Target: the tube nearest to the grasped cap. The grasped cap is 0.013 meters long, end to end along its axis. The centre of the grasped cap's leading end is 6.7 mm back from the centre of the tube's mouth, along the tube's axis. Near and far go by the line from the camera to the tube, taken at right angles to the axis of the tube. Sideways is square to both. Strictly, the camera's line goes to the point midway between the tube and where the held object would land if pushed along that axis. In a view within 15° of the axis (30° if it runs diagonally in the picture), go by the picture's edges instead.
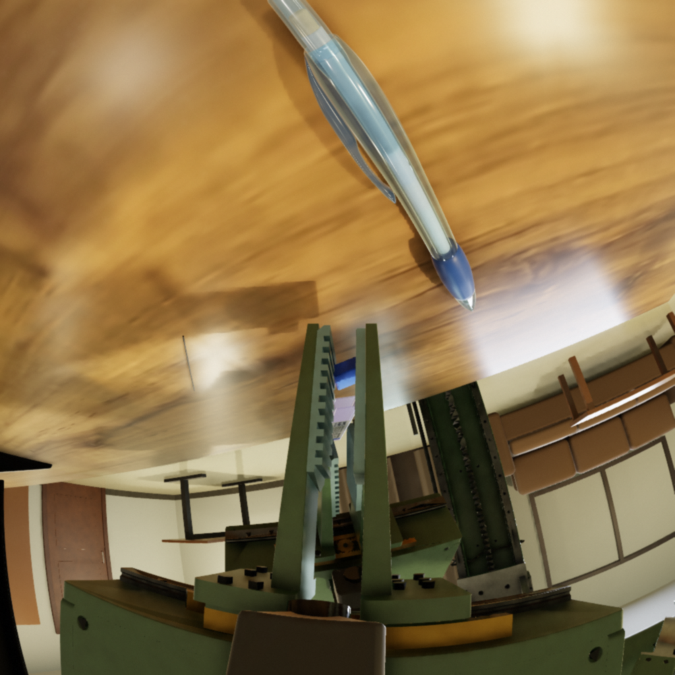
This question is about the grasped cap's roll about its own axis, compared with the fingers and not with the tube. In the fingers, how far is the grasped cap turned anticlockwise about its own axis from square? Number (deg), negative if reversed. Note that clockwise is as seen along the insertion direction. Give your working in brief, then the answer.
Across its leading end, its midline runs from (336, 387) to (358, 378)
Square in the fingers, that would run from (335, 383) to (359, 383)
So it's rolled about 25° anticlockwise
Final answer: 25
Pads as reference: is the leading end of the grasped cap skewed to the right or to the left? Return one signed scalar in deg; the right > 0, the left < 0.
0
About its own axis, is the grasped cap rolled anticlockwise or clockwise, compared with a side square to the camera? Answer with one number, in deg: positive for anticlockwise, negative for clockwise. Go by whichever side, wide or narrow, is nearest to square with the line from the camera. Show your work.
Across its leading end, its midline runs from (336, 387) to (358, 378)
Square to the camera, that would run from (335, 384) to (359, 381)
So it's rolled about 18° anticlockwise
Final answer: 18
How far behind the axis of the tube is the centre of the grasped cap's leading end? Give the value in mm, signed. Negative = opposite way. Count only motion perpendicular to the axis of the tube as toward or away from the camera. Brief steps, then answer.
Leading end at (347, 383), tube at (346, 402)
Gap along the axis ≈ 6.7 mm
Pushed straight in, it lands at (345, 388)
Its miss has a component of 12.2 px away from the viewer
Scale that way ≈ 2.34 px/mm
Offset = 12.2 / 2.34 = 5.2 mm
Final answer: 5.2
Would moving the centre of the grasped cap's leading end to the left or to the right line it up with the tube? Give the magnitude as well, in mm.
2.4 mm right
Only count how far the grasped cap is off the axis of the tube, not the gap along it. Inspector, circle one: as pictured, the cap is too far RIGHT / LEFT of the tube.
Left
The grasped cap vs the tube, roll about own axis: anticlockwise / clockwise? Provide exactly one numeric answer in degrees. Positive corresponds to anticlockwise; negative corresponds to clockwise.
13
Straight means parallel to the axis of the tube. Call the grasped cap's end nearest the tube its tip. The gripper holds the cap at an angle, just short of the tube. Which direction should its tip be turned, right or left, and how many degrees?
Left, 12 degrees
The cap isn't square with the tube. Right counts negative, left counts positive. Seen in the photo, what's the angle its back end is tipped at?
12°
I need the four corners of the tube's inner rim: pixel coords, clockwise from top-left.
(334, 399), (357, 396), (359, 405), (335, 408)
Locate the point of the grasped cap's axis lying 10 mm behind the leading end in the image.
(346, 369)
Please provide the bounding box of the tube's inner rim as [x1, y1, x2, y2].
[334, 396, 359, 408]
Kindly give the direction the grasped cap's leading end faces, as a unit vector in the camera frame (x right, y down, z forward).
[0.08, 0.58, 0.81]
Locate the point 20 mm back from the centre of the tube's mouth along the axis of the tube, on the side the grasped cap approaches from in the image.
(353, 385)
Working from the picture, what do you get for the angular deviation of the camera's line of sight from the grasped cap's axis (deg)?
29
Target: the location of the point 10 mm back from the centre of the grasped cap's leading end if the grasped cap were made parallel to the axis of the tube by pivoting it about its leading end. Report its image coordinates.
(351, 373)
